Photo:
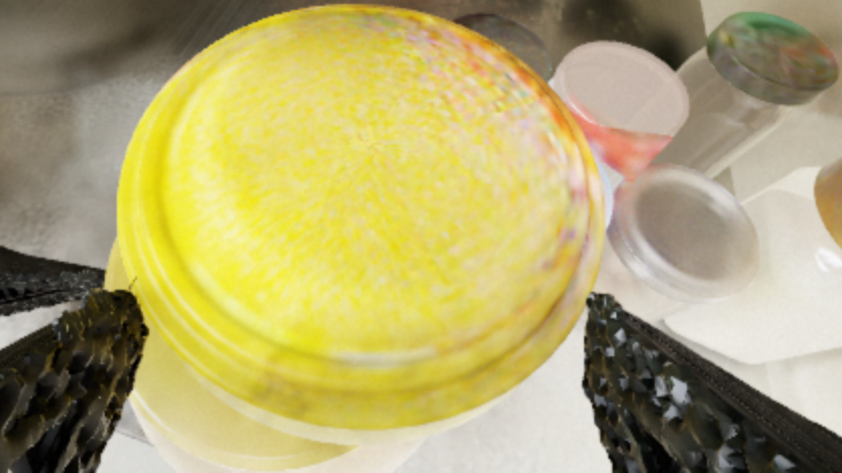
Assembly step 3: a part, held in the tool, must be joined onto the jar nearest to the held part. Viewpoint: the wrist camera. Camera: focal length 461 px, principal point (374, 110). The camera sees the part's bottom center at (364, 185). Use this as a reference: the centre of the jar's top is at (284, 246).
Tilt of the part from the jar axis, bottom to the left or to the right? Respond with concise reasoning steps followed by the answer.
Bottom at (364, 185)
20 mm back along its center line: (369, 144)
If it were straight, that would be at (366, 149)
The difference has a component of 3.8 px to the right
At about 4.04 px/mm, that's 3.8 / 4.04 = 0.9 mm
Its rear end leans asin(0.9 / 20) = 3° that way, so its bottom points to the left
=> Left
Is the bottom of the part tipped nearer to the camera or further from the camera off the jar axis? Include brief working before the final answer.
If it were straight, the part would be seen about 26° from end-on
It's seen about 31° from end-on
Its rear end leans 31 - 26 = 5° further from the camera, so its bottom points nearer to the camera
=> Nearer
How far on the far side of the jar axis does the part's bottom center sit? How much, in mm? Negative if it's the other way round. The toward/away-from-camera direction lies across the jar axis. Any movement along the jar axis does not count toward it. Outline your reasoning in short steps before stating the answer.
Bottom at (364, 185), jar at (284, 246)
Gap along the axis ≈ 22.5 mm
Pushed straight on, it lands at (363, 217)
Its miss has a component of 14.7 px further from the camera
Scale that way ≈ 3.07 px/mm
Offset = 14.7 / 3.07 = 4.8 mm
=> 4.8
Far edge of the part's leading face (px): (333, 43)
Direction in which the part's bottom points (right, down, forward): [-0.07, 0.64, 0.77]
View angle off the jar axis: 21°
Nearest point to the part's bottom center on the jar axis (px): (273, 217)
